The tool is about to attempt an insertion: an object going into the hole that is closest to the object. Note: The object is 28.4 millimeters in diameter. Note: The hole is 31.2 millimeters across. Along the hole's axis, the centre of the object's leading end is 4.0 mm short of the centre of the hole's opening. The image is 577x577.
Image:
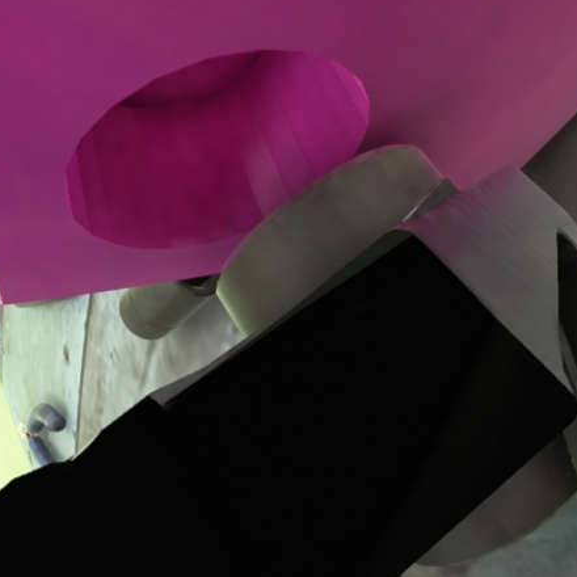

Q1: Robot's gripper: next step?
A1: Swing the object's back end 11° left and 6° closer to the camera, pivoting on its leading end. Move the object 7.0 mm left and 12.1 mm closer to the camera. Then guide it straight in.
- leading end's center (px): (318, 221)
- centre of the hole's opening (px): (224, 170)
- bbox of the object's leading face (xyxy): [211, 137, 415, 292]
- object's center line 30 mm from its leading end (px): (473, 430)
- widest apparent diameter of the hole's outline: 320 px
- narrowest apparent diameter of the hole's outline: 176 px
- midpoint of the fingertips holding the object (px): (413, 303)
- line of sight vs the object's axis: 76°
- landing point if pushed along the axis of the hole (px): (305, 193)
